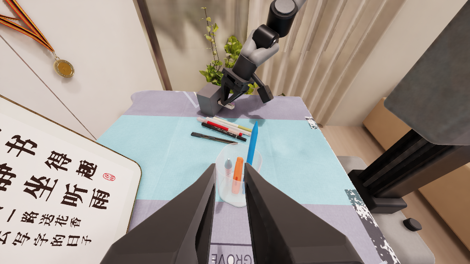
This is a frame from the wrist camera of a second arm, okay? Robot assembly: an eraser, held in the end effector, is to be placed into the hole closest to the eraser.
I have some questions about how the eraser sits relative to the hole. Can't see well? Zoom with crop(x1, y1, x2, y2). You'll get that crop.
crop(170, 80, 270, 180)
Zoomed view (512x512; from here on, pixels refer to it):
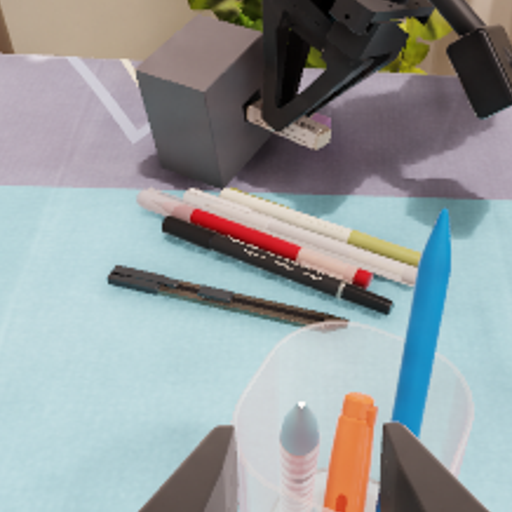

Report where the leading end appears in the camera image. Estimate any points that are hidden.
[253, 108]

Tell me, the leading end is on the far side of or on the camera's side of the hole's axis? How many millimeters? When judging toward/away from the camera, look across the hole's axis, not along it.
Unclear from this view: probably between 5.0 mm to the camera's side and 8.0 mm to the far side. A closer look or another angle would help.

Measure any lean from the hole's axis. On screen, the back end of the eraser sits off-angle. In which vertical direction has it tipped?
Down

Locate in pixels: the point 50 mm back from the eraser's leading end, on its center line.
[323, 139]

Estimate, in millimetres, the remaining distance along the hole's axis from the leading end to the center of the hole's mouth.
1.5 mm

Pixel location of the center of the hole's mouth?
[252, 105]

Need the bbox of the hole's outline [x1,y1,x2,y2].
[242, 87, 261, 123]

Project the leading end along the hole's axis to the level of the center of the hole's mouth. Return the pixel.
[251, 107]

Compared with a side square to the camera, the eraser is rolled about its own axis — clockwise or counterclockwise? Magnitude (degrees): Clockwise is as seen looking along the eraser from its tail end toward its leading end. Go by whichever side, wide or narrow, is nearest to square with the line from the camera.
Unclear from this view: probably between 2° counterclockwise and 43° counterclockwise. A closer look or another angle would help.

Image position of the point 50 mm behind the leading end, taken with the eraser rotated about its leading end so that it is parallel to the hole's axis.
[325, 131]

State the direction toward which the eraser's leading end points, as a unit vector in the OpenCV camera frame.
[-0.86, -0.42, 0.29]

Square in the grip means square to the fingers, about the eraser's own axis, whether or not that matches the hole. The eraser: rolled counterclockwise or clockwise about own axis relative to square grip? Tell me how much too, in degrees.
Unclear from this view: probably between 26° clockwise and 15° counterclockwise. I'd look again from closer, or from another side.

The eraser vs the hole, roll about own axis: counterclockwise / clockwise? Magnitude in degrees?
Can't tell exactly from this view: somewhere between 28° clockwise and 13° counterclockwise. I'd look again from closer, or from another side.
